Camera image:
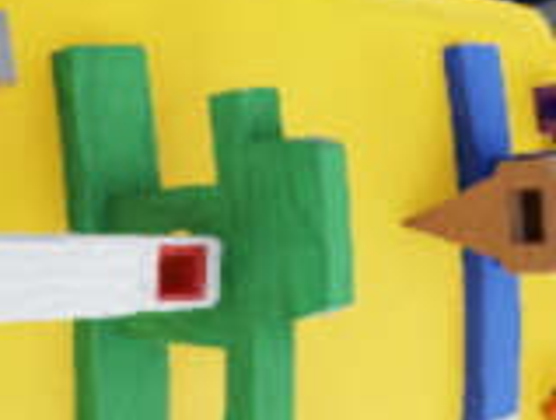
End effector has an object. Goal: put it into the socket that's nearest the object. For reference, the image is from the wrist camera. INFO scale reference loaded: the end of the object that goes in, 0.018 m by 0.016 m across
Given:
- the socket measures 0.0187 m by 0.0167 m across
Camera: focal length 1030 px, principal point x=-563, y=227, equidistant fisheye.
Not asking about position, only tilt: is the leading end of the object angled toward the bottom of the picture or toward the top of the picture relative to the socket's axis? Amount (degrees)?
4° down
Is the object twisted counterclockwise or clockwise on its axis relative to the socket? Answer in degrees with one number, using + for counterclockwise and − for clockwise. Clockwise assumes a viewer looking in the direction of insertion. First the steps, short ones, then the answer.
Across its leading end, its midline runs from x=201, y=299 to x=204, y=239
Matched to the socket, that would run from x=203, y=299 to x=202, y=239
So it's rolled about 4° clockwise
So: -4
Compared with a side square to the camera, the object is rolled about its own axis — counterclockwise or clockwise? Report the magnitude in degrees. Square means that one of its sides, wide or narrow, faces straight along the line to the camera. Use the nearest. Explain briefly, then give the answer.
Across its leading end, its midline runs from x=201, y=299 to x=204, y=239
Square to the camera, that would run from x=203, y=299 to x=202, y=239
So it's rolled about 5° clockwise
So: 5° clockwise
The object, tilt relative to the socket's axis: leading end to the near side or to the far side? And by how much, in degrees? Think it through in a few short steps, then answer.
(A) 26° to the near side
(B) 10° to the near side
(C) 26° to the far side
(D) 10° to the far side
Leading end at x=203, y=269
50 mm back along its center line: x=74, y=273
If it were straight, that would be at x=55, y=290
The difference has a component of 18.0 px to the near side
At about 2.05 px/mm, that's 18.0 / 2.05 = 8.8 mm
Its tail end leans asin(8.8 / 50) = 10° that way, so its leading end points to the far side
So: D
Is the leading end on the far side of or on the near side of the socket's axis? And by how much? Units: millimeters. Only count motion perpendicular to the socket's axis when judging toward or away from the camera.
2.2 mm to the far side
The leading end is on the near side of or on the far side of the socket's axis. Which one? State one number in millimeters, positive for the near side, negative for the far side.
-2.2
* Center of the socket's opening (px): x=525, y=216
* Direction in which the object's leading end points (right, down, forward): [0.99, 0.00, 0.12]
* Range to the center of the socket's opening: 42.4 cm
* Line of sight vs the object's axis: 41°
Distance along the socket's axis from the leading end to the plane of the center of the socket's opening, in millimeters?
Can't tell exactly from this far: roughly 154 to 197 mm. A closer look would help.
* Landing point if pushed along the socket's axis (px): x=521, y=217
